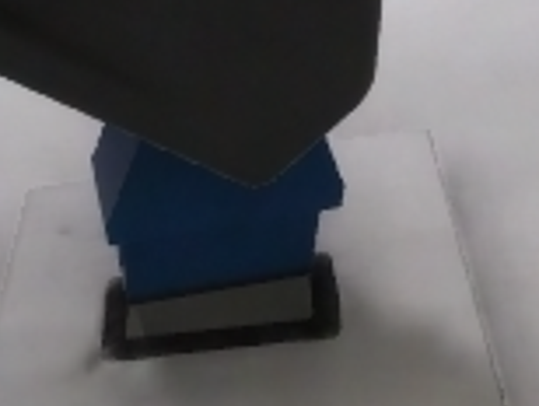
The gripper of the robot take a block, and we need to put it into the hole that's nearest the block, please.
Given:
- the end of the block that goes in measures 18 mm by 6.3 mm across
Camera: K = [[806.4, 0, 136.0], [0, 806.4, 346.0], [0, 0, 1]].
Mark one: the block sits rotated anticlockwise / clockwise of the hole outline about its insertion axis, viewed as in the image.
anticlockwise
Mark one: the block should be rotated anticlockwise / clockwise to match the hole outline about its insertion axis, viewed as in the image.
clockwise
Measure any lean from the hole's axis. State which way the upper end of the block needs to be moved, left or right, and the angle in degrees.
Left, 9.4 degrees
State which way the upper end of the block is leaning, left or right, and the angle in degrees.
Right, 9.4 degrees
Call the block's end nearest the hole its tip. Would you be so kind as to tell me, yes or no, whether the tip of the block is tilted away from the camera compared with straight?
Yes
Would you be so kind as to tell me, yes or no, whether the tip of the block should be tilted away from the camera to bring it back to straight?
No
